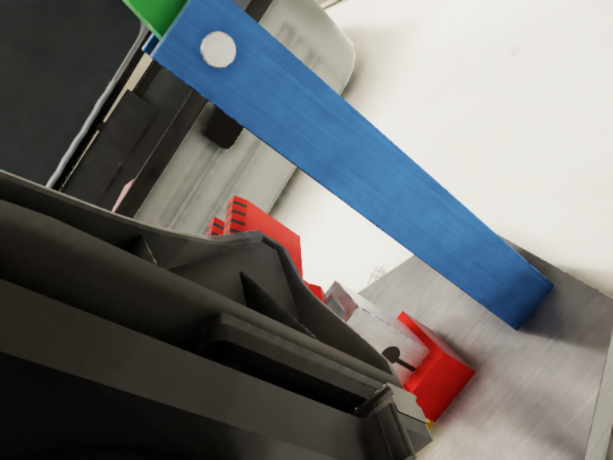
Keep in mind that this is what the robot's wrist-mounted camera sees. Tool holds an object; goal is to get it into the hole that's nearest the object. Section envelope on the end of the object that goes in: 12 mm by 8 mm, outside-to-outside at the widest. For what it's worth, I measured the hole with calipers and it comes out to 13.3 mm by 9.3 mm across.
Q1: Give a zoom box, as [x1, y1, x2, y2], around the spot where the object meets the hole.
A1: [270, 260, 370, 360]
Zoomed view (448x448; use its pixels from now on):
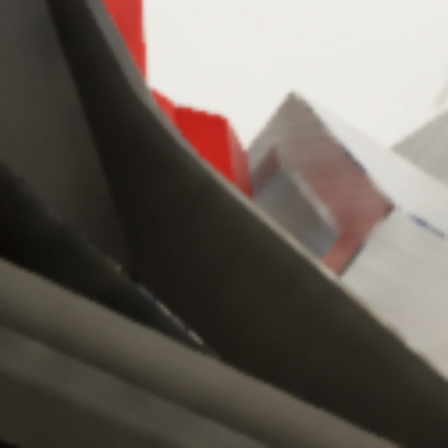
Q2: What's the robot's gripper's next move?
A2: Swing the object's back end 5° toward the viewer, pivoting on its leading end. Twist it 20° anticlockwise, as seen from its back end. Move the object 0.5 mm toward the bottom of the picture and 3.1 mm toward the viewer. Then push it straight in.
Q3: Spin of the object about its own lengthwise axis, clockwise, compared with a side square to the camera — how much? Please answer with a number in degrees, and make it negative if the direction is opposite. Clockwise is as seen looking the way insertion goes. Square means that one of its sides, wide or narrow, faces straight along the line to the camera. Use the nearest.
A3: 33
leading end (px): [237, 212]
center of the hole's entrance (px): [268, 237]
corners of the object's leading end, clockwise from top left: [212, 183], [253, 148], [264, 242], [222, 278]
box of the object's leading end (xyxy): [212, 148, 264, 278]
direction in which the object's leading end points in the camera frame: [0.75, 0.52, 0.41]
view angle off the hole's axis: 54°
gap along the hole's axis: 1.9 mm
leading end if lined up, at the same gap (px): [252, 228]
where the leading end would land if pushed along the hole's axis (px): [253, 221]
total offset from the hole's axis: 3.1 mm
